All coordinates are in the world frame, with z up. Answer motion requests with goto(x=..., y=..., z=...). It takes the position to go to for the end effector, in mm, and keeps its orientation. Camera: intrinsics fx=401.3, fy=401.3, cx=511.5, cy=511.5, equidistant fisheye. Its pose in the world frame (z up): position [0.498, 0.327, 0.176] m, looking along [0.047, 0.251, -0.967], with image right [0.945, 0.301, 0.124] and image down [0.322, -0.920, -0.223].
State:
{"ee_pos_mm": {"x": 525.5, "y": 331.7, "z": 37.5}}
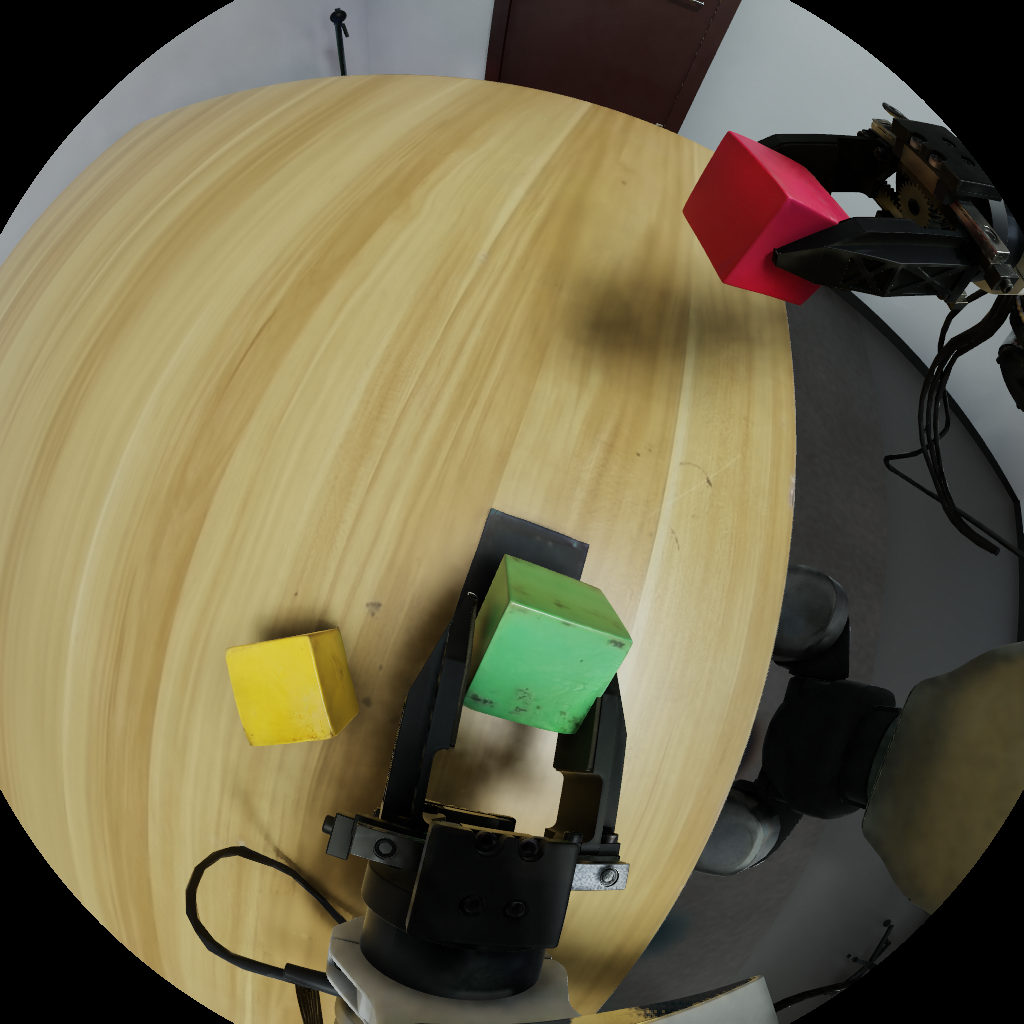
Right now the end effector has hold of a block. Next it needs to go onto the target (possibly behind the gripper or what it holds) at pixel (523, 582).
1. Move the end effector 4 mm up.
goto(x=525.5, y=331.7, z=41.5)

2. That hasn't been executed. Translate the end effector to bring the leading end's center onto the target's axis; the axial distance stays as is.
goto(x=521.5, y=345.6, z=37.5)
